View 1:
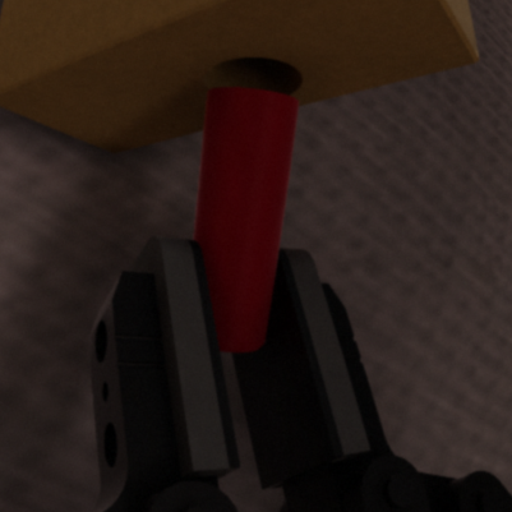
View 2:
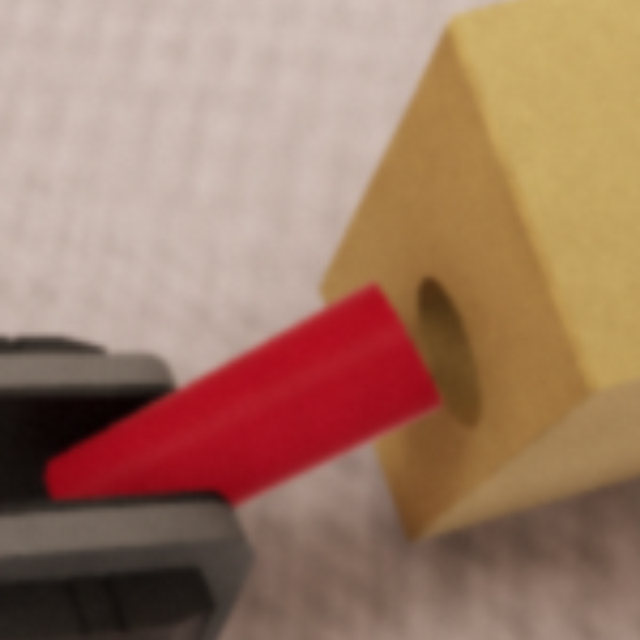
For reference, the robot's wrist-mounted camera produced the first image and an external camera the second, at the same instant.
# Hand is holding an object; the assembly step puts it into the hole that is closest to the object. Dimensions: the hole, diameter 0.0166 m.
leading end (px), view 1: (253, 96)
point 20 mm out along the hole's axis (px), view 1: (253, 195)
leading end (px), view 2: (408, 343)
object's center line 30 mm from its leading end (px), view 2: (155, 474)

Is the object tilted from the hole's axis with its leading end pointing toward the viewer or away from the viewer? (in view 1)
toward

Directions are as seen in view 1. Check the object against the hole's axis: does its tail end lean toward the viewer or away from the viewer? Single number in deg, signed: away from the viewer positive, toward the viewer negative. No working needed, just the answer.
+15.3
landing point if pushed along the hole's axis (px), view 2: (444, 332)
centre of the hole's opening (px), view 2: (448, 353)
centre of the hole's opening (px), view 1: (253, 81)

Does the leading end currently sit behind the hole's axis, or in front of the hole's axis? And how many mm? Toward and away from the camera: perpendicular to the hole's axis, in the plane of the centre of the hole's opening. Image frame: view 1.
in front, 2.3 mm

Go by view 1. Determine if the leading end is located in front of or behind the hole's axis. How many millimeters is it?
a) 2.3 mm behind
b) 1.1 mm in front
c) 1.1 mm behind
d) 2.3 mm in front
d

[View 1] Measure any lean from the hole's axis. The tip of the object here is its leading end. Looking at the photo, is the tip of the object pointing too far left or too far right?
It's pointing too far right.

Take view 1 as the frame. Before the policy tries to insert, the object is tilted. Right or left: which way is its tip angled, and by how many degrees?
Right, 6.4 degrees
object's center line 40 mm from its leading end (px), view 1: (223, 341)
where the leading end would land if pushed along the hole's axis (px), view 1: (253, 74)
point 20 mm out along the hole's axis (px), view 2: (267, 404)
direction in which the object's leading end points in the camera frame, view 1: [0.12, -0.99, 0.05]

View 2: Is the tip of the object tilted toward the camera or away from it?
toward

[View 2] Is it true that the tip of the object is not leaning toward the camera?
No
